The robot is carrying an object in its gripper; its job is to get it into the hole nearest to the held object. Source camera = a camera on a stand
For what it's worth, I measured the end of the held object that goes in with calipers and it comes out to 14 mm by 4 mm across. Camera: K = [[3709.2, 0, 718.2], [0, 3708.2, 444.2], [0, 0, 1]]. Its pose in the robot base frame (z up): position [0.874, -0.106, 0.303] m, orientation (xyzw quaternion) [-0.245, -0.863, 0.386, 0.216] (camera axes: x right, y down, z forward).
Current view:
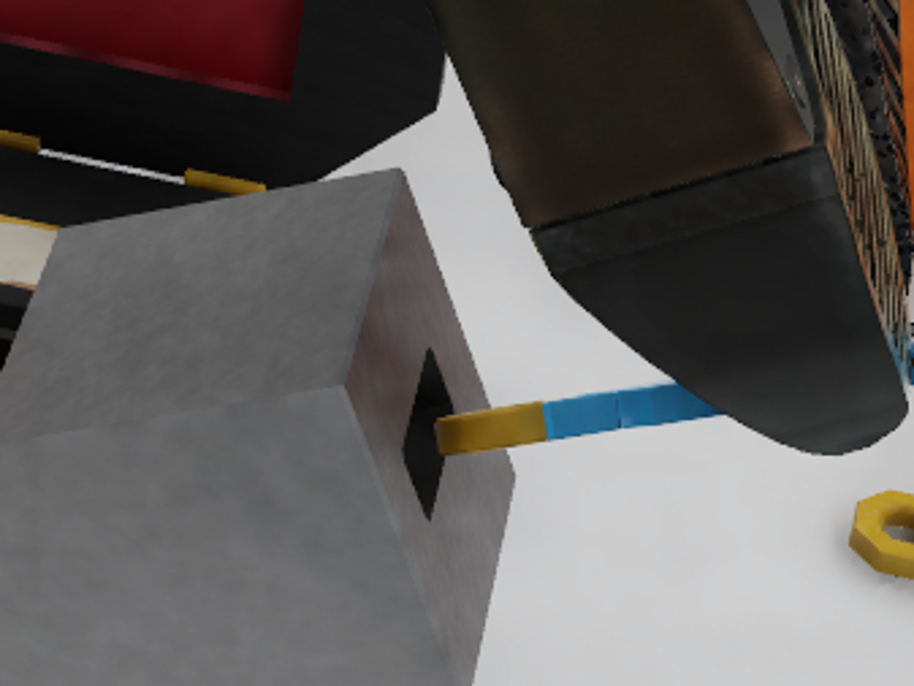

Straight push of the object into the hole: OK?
No. Twist the object 33 degrees anticlockwise, as seen from its rear end. Then push it straight in.

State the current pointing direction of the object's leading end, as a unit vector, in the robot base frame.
[0.68, -0.60, -0.42]

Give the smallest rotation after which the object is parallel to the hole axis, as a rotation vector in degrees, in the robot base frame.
[0, 0, 0]

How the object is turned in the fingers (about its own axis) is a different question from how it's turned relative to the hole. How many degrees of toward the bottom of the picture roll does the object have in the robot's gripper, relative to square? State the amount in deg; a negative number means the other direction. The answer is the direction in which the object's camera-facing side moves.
-28
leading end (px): (444, 436)
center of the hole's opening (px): (429, 432)
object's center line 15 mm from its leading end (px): (582, 414)
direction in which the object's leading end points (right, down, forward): [-0.97, 0.15, 0.21]
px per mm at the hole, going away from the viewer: 2.8
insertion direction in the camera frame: [-0.96, 0.16, 0.22]
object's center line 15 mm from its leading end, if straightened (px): (582, 413)
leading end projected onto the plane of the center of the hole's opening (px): (430, 438)
